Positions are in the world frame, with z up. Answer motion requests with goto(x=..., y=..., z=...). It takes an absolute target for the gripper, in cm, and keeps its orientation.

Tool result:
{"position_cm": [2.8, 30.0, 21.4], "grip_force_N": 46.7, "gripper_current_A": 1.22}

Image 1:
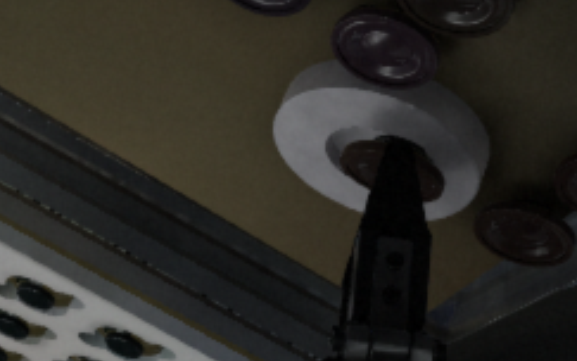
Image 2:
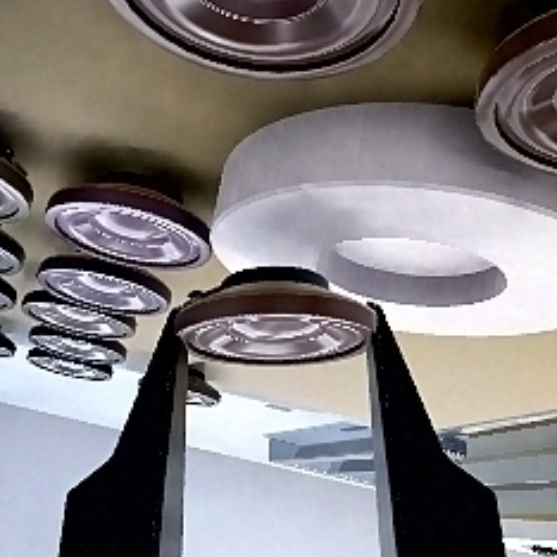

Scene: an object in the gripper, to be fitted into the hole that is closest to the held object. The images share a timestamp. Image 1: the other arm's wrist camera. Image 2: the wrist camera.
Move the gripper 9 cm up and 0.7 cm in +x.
goto(x=3.5, y=30.0, z=30.4)
